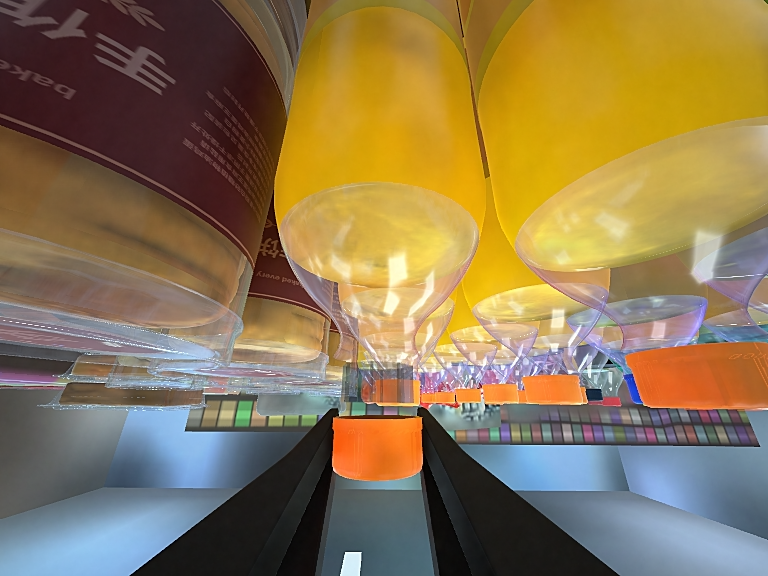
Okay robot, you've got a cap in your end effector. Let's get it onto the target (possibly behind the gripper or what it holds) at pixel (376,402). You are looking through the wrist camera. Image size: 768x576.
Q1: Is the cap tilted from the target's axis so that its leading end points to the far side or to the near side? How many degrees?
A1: 0°
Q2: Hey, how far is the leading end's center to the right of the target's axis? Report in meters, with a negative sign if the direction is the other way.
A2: 0.0005
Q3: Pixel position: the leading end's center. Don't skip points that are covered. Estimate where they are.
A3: (377, 416)
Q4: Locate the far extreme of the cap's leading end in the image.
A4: (377, 414)
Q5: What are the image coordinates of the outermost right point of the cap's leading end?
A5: (422, 416)
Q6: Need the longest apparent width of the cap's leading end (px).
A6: 89
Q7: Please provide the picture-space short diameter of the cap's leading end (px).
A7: 5
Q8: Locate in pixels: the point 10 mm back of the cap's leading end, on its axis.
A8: (377, 449)
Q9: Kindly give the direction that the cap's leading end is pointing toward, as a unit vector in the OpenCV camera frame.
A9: [0.00, -0.92, 0.38]
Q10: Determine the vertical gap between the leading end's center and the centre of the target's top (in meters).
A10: 0.0047
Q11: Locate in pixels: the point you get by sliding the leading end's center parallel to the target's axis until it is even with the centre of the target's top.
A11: (378, 402)
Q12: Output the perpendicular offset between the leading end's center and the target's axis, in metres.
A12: 0.0021
